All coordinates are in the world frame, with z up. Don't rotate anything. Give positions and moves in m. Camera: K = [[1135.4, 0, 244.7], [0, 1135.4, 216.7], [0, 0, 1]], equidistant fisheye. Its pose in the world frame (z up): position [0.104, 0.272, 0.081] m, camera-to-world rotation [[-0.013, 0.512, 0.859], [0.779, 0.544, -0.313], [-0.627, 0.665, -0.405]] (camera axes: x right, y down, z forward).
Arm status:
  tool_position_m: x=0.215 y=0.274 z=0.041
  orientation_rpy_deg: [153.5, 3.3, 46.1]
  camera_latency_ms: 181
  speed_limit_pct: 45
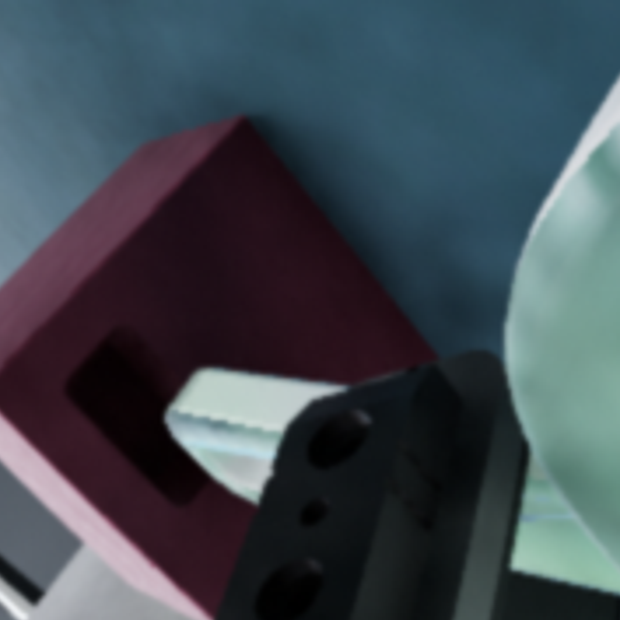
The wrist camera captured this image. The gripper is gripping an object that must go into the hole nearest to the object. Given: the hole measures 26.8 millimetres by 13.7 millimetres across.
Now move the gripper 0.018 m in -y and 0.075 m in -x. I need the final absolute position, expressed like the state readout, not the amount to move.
x=0.140 y=0.256 z=0.041
